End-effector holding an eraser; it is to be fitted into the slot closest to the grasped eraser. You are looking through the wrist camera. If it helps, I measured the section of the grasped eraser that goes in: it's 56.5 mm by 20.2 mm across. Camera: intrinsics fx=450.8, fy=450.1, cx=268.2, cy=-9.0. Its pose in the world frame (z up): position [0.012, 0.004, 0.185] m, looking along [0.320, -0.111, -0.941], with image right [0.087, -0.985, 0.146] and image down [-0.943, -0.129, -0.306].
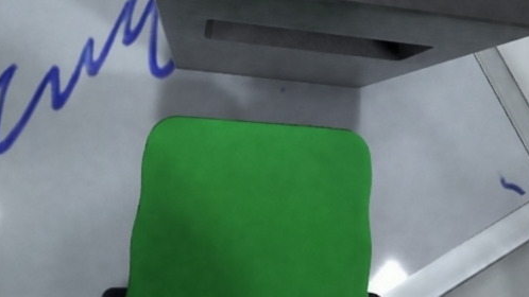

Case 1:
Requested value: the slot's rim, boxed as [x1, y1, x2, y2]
[204, 18, 437, 61]
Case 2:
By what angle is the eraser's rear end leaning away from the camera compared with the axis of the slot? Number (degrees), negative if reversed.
0.6
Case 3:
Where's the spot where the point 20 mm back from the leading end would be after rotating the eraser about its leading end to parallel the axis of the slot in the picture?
(252, 203)
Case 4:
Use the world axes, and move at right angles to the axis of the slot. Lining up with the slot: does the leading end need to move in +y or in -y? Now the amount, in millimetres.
12.0 mm -y
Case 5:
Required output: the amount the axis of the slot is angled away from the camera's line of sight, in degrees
77.3
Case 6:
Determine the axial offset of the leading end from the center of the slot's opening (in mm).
21.6
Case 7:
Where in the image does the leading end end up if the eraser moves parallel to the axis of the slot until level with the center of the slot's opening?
(266, 41)
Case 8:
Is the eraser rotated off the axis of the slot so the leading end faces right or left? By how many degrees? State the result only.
1.2 deg left
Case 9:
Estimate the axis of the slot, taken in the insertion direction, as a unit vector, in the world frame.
[1.00, 0.00, 0.00]
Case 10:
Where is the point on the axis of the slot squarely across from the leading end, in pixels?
(309, 124)
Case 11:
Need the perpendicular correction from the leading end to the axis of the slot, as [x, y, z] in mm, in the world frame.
[0.0, -12.0, 6.3]
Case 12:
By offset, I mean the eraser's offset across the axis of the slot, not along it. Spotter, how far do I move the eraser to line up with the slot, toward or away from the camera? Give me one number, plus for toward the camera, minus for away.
+4.1 mm
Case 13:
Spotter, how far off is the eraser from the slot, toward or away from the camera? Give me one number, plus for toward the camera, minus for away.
-4.1 mm
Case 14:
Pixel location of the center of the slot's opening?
(313, 42)
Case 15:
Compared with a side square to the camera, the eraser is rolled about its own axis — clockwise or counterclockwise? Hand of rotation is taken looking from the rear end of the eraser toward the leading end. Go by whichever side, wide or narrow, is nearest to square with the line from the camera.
clockwise
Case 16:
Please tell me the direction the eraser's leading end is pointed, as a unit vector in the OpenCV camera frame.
[0.07, -0.95, 0.31]
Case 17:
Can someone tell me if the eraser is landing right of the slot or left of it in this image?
It's landing left of it.
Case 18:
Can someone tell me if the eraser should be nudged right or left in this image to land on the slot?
It should be nudged right.
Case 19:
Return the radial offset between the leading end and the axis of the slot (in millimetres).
13.5
